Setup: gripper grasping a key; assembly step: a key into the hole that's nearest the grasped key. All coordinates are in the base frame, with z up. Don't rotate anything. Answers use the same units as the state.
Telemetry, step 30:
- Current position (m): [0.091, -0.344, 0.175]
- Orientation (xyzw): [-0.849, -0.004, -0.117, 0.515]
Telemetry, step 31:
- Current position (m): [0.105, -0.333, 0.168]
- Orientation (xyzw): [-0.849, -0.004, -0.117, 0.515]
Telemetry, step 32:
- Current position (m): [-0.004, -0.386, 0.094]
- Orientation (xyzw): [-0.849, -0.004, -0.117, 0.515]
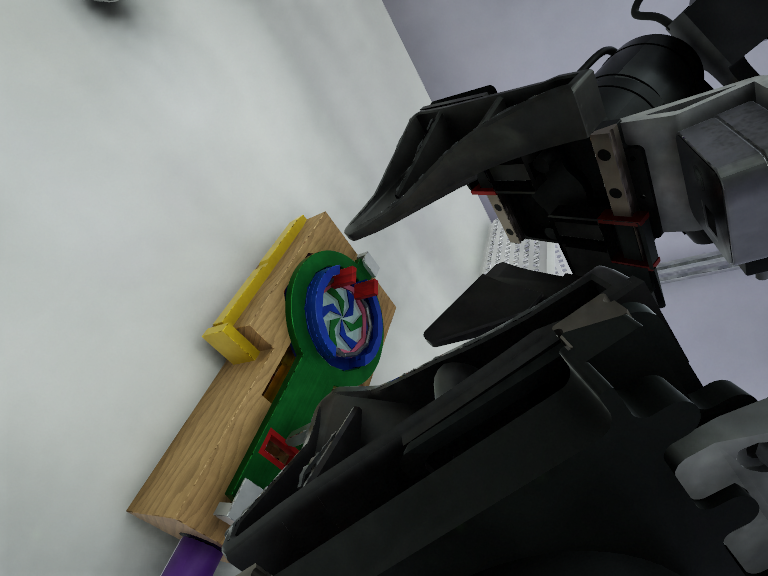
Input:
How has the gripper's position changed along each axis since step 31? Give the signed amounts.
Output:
[-0.109, -0.053, -0.074]
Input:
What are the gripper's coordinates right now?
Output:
[-0.004, -0.386, 0.094]
